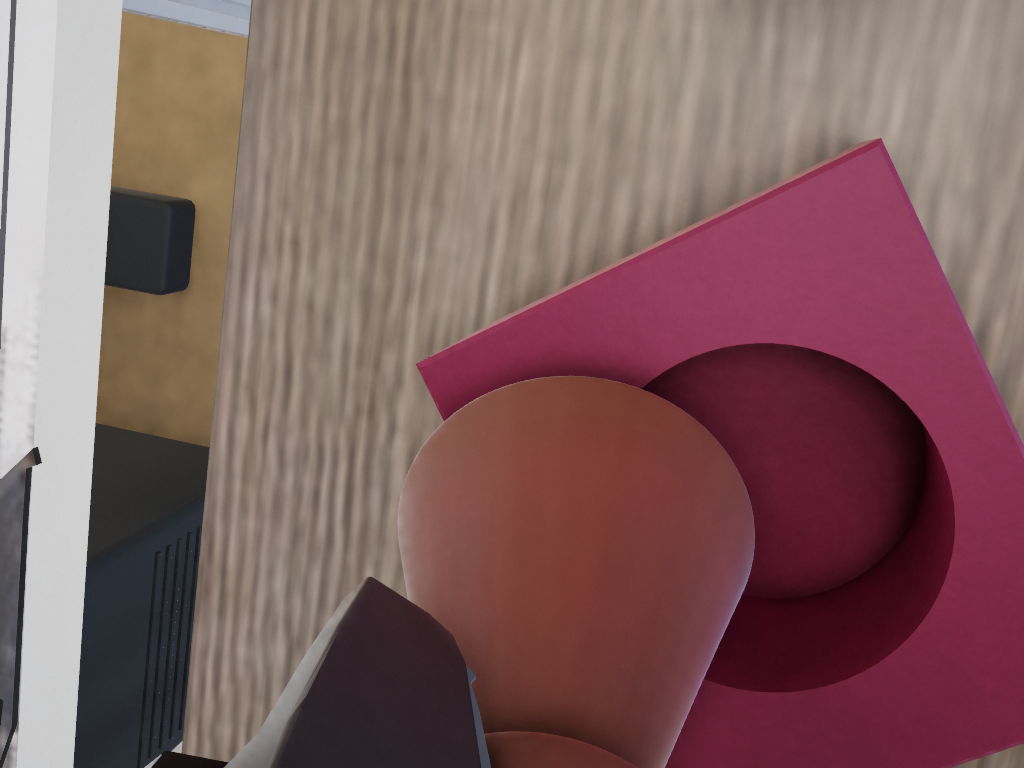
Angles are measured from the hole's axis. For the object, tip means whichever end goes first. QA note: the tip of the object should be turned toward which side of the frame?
Right

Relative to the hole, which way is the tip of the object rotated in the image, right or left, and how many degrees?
Left, 11 degrees

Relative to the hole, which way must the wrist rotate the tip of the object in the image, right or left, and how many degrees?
Right, 11 degrees

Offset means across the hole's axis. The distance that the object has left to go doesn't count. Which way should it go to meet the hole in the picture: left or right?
Right

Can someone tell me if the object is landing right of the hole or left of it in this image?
It's landing left of it.

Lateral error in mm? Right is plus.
-19.3 mm

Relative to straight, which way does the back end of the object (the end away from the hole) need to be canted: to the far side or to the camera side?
Camera side

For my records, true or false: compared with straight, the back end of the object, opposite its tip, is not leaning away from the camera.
False

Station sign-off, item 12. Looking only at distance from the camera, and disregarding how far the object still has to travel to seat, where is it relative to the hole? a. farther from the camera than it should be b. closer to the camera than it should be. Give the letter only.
a

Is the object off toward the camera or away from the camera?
away from the camera
